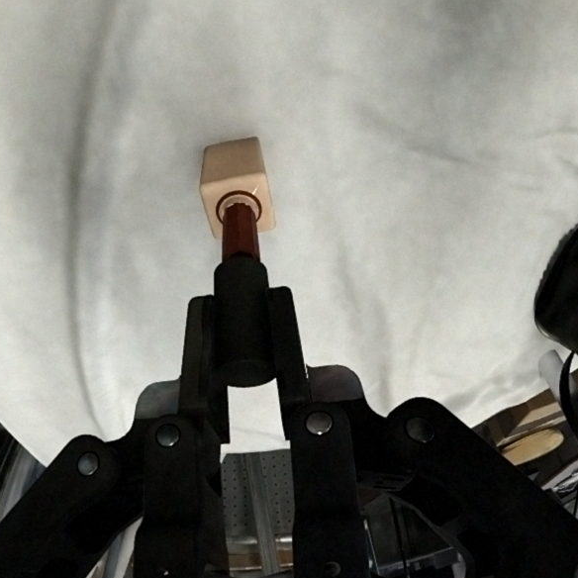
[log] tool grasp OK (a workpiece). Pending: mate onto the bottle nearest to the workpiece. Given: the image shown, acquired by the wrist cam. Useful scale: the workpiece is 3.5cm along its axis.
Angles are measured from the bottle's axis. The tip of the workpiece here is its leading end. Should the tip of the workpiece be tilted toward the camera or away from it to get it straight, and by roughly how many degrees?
Away from the camera, 9°
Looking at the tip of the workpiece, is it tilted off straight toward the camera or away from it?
Toward
